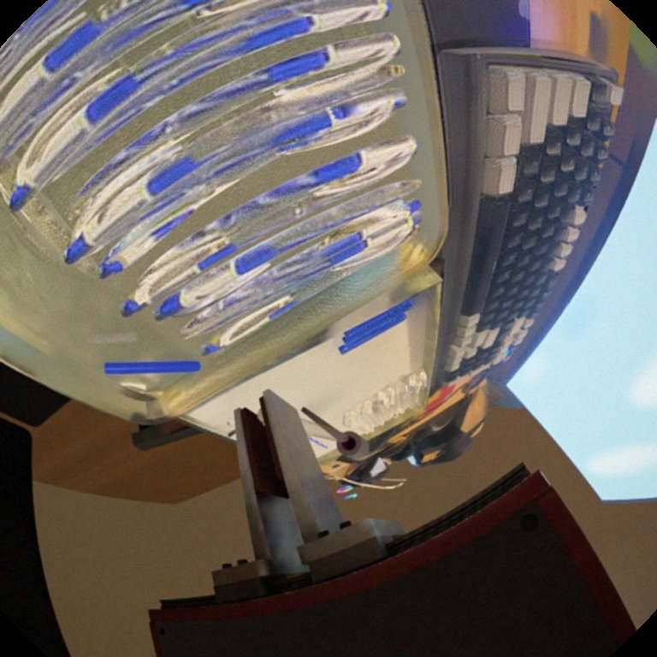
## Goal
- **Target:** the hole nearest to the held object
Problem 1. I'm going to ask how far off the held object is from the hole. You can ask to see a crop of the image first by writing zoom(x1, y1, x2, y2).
zoom(300, 380, 400, 480)
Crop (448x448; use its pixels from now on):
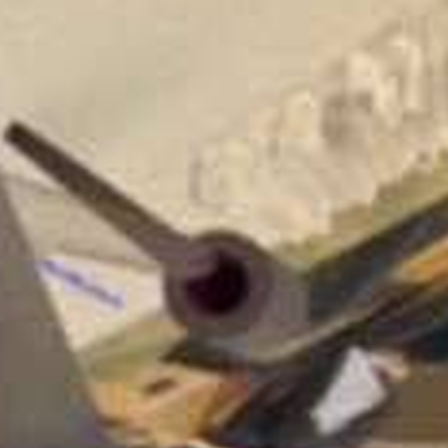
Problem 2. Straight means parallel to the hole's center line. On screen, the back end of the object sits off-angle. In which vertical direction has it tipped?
Down
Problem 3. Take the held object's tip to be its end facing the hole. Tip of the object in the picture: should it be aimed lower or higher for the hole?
lower
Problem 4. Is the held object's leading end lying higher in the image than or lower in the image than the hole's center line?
higher
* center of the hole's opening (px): (216, 284)
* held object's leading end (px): (207, 262)
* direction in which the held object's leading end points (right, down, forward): [0.36, 0.42, 0.84]
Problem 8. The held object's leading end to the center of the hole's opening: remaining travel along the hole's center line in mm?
Can't tell exactly at this size: probably 0 to 23 mm. A closer look would help.
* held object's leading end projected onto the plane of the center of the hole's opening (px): (209, 263)
